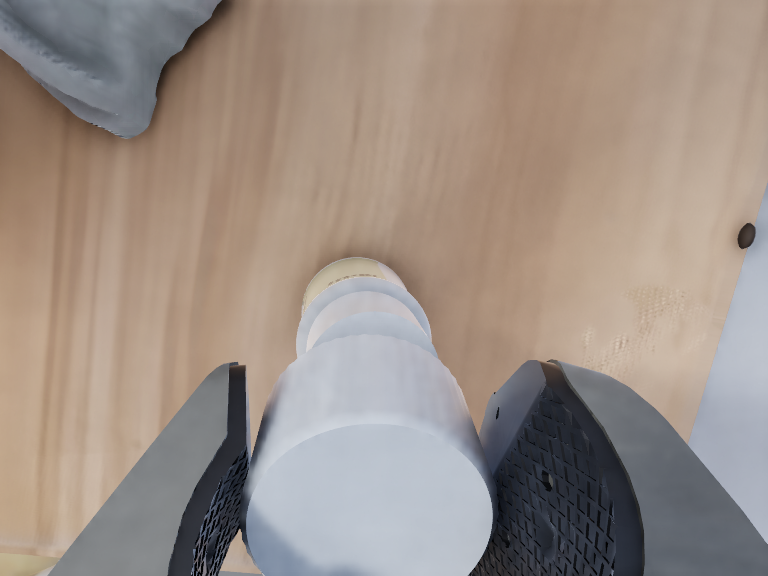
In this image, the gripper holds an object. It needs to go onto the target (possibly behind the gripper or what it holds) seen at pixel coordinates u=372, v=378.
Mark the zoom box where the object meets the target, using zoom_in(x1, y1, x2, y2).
zoom_in(230, 216, 590, 576)
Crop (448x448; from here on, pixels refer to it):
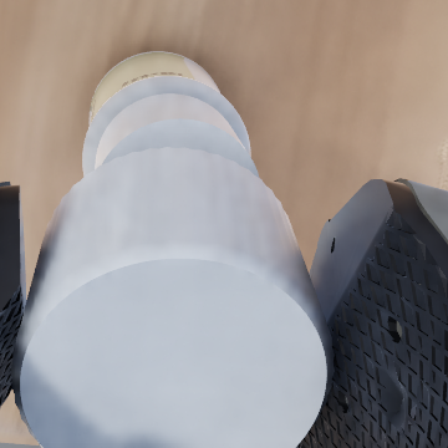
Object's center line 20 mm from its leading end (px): (174, 362)
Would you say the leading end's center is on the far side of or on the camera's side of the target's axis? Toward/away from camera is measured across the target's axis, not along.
Camera's side
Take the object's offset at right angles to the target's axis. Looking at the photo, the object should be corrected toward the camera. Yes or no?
No
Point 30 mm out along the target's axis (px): (196, 276)
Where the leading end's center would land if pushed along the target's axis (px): (157, 192)
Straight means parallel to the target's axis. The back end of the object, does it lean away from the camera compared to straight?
Yes
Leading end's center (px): (169, 261)
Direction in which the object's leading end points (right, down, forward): [-0.06, -0.35, 0.94]
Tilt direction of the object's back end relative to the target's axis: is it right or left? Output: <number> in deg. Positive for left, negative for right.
+4
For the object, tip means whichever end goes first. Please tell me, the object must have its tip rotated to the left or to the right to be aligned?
To the left.
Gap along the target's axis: 29.0 mm
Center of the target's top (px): (177, 201)
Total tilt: 9°
